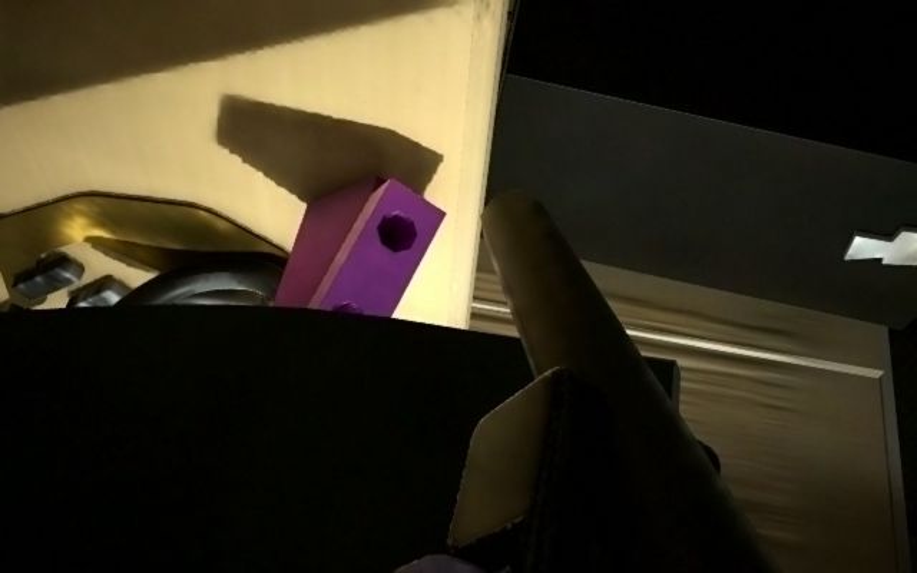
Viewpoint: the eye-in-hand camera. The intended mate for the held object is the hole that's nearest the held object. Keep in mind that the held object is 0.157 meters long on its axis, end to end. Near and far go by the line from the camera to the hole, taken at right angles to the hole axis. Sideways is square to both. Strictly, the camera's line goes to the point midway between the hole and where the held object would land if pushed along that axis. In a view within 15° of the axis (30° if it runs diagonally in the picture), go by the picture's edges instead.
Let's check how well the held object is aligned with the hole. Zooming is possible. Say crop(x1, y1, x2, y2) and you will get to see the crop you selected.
crop(180, 0, 640, 460)
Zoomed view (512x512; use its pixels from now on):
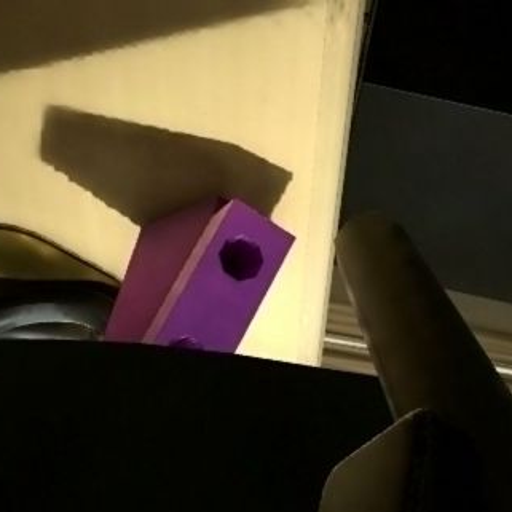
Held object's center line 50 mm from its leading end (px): (414, 335)
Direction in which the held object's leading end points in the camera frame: [-0.08, -0.34, 0.94]
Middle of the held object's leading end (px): (369, 244)
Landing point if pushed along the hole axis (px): (166, 348)
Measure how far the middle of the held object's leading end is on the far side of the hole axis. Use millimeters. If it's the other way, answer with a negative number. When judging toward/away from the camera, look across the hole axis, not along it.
-4.5
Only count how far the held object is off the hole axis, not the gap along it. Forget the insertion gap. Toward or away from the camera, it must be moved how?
Away from the camera
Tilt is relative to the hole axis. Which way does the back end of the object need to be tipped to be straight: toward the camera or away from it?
The back end needs to be tipped away from the camera.
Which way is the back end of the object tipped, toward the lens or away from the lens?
Toward the lens
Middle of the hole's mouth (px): (185, 359)
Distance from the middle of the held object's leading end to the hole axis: 8.0 mm
